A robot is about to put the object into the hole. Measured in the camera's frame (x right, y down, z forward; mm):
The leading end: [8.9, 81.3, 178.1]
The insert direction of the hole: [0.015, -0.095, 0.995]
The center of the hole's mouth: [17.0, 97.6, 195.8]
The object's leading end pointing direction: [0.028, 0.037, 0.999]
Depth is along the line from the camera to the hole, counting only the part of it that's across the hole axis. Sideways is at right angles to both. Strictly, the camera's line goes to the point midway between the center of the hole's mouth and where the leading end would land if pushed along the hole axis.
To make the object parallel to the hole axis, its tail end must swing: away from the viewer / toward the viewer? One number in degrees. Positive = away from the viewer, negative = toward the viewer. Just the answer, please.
8
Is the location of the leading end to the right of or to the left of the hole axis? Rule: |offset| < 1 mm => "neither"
left
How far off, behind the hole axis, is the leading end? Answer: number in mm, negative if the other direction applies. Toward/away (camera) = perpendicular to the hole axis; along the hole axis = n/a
-19
